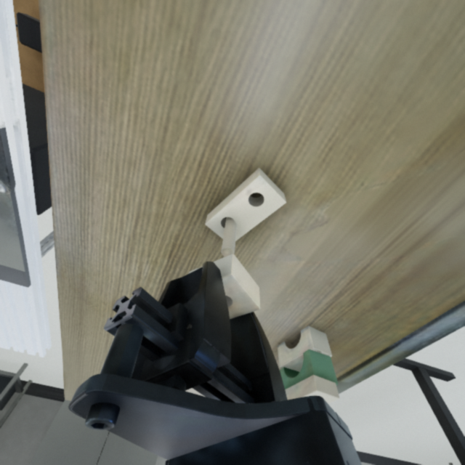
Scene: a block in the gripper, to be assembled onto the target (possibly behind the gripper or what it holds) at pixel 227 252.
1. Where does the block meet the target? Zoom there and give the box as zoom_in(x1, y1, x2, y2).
zoom_in(170, 200, 290, 320)
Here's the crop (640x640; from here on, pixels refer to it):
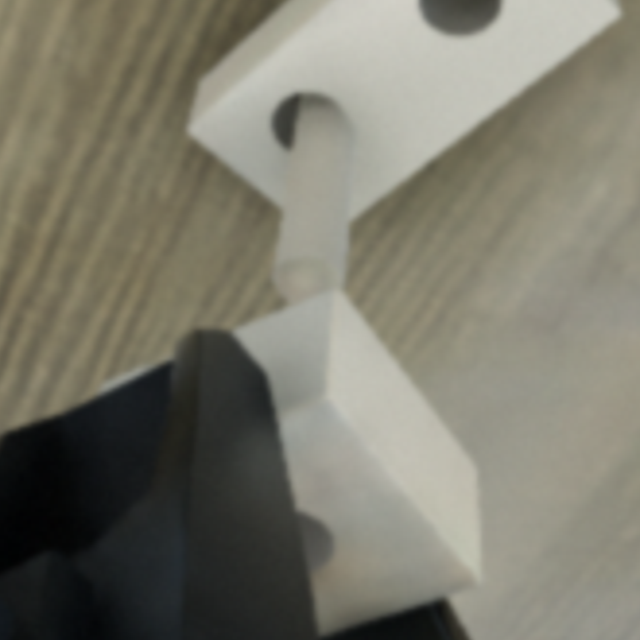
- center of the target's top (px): x=307, y=282
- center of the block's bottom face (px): x=293, y=426
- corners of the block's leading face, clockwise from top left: x=97, y=382, x=336, y=280, x=482, y=468, x=257, y=547
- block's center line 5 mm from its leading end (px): x=289, y=462
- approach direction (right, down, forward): [0.06, -0.58, 0.81]
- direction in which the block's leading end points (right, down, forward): [0.06, -0.58, 0.81]
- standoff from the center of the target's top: 28.8 mm
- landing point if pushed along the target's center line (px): x=313, y=253
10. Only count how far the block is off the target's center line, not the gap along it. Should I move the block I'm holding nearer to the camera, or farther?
I should move it farther.
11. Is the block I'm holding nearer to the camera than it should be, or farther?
It's nearer than it should be.
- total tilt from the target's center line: 0°
